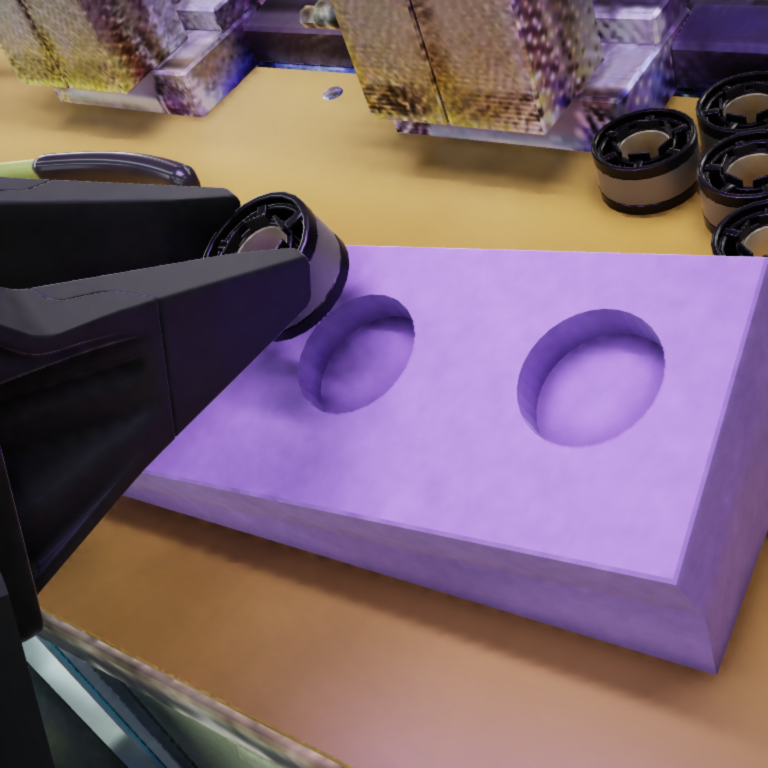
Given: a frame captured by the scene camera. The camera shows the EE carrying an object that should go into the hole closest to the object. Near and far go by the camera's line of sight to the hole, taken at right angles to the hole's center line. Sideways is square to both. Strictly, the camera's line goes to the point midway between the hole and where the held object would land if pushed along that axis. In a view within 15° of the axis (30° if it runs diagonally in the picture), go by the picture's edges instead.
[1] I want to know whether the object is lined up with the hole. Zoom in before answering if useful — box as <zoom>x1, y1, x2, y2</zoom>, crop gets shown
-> <zoom>120, 140, 450, 470</zoom>
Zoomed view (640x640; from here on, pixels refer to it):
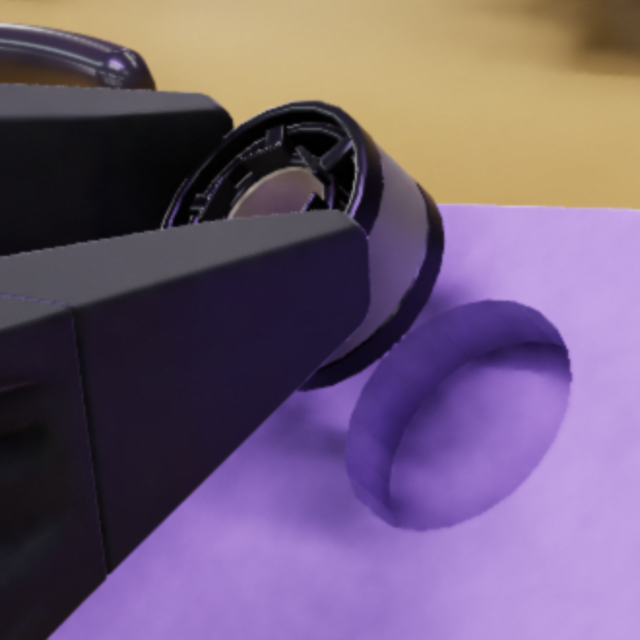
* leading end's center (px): (339, 281)
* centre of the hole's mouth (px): (455, 412)
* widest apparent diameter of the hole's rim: 264 px
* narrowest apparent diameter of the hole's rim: 186 px
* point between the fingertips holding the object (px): (287, 204)
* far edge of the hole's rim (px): (390, 350)
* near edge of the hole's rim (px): (526, 479)
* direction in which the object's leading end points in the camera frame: [0.52, 0.45, 0.72]
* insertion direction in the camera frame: [0.50, 0.46, 0.73]
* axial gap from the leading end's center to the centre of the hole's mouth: 11.5 mm
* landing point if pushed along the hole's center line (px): (399, 338)

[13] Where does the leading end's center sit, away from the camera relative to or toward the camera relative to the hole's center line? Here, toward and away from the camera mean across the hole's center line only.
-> away

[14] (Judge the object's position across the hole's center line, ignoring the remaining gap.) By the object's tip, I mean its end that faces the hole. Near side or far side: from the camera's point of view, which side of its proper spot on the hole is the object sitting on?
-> Far side

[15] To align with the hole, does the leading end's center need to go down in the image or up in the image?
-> down

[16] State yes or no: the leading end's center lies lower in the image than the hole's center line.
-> no

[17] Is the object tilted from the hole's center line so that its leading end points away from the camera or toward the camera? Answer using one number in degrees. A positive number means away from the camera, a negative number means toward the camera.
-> -1
